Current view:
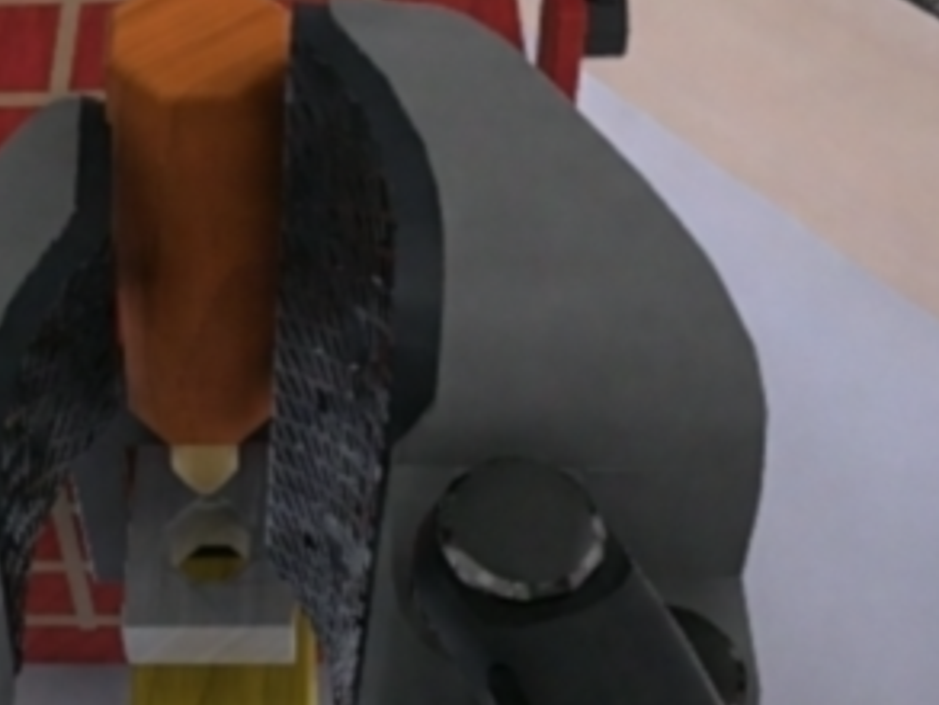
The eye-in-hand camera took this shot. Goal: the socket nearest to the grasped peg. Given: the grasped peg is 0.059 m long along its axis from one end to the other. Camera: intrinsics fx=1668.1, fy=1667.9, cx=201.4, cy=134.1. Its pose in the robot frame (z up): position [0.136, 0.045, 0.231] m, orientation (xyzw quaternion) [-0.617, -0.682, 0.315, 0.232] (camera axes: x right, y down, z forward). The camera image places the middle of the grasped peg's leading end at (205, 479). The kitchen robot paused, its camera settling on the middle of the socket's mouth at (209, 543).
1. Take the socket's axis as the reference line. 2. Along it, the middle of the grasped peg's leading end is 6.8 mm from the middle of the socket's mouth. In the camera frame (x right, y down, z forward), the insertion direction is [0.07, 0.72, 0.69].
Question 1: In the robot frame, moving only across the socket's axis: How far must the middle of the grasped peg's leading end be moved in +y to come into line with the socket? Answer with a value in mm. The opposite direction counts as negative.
0

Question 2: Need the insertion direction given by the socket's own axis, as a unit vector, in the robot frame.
[0.00, 0.00, -1.00]

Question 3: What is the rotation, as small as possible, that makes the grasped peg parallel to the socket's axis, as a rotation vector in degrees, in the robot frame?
[4, -3, 0]

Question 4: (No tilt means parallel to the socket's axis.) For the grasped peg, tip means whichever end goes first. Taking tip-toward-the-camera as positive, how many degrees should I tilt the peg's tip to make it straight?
3 degrees

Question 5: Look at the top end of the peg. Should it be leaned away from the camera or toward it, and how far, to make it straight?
Away from the camera, 3 degrees

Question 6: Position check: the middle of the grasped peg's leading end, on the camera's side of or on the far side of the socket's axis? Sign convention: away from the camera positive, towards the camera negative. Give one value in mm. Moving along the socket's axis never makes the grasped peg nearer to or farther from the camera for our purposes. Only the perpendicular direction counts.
3

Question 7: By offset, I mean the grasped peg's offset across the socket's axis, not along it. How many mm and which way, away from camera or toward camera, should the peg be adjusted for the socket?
3 mm toward the camera.

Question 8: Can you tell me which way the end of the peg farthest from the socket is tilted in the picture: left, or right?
Right

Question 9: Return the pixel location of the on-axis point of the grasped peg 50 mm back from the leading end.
(199, 117)

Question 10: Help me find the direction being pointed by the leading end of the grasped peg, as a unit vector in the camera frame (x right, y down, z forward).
[0.01, 0.68, 0.73]

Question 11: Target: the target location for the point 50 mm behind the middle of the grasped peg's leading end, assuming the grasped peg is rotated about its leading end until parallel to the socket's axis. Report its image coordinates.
(157, 94)

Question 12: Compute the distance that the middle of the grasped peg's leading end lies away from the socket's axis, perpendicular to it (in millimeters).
3 mm
